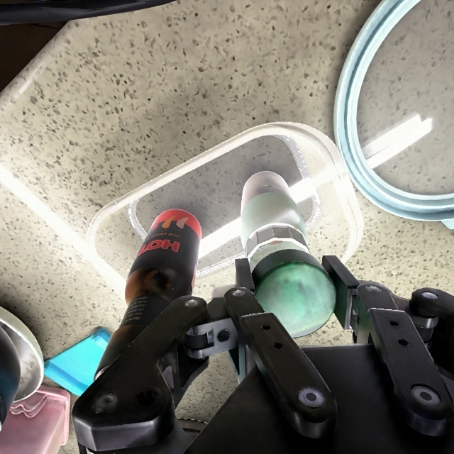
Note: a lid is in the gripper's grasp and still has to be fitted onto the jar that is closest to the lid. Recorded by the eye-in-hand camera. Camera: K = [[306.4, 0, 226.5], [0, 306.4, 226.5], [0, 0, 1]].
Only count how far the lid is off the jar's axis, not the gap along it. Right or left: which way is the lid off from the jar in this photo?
It's off to the right.
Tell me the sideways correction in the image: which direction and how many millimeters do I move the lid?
Left, 2 mm
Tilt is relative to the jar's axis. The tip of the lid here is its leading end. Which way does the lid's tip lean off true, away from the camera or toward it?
Away
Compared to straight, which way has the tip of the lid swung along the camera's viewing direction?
Away from the camera
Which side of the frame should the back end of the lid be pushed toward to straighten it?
Left
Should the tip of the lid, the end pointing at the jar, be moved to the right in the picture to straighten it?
Yes
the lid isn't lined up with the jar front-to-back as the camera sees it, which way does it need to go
forward, toward the camera
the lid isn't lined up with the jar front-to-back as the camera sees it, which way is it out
back, away from the camera
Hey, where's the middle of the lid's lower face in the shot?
[287, 285]
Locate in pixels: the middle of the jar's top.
[279, 266]
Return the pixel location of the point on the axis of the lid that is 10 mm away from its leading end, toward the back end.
[291, 295]
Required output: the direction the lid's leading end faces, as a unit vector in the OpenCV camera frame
[-0.01, -0.29, 0.96]
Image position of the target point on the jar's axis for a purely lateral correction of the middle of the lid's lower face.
[280, 275]
